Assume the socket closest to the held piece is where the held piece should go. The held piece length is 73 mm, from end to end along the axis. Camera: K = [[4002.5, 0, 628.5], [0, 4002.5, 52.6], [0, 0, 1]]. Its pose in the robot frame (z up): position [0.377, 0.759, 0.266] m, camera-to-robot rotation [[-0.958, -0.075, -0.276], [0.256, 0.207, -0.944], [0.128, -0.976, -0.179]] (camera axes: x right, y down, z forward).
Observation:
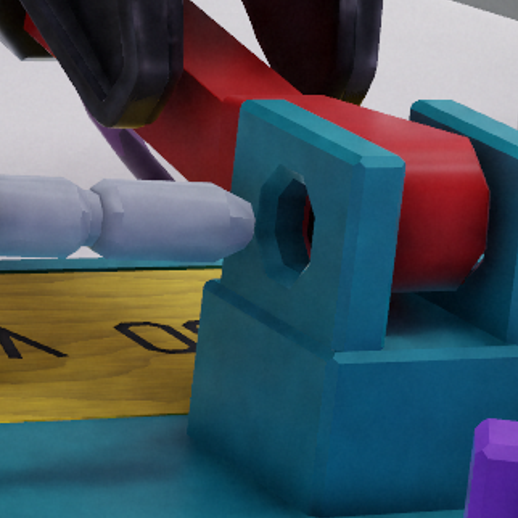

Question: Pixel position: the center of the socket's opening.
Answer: (286, 226)
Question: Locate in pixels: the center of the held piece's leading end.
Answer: (245, 223)
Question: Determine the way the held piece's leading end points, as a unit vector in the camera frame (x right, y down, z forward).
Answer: [0.84, 0.05, 0.55]
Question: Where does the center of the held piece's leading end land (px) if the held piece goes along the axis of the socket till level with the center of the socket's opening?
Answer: (274, 223)
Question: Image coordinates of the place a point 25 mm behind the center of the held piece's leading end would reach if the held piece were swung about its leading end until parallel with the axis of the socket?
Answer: (31, 227)
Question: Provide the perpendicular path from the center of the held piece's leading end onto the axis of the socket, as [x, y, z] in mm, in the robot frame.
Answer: [-0.8, 2.7, 0.4]
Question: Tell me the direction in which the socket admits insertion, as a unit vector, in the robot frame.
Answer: [-0.96, -0.29, 0.01]
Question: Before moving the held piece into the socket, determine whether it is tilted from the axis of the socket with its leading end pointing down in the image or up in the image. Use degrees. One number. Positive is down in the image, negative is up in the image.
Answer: 3
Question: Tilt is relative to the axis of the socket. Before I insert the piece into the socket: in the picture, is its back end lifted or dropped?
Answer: Lifted
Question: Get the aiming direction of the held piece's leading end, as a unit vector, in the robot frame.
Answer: [-0.96, -0.29, -0.04]
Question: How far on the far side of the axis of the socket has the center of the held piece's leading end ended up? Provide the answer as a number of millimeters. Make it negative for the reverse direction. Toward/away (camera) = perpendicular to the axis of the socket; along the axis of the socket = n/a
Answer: 3
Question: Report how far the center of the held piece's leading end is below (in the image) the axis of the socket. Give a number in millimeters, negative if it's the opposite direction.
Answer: 0
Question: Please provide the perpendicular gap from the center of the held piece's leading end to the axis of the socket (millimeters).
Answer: 3 mm
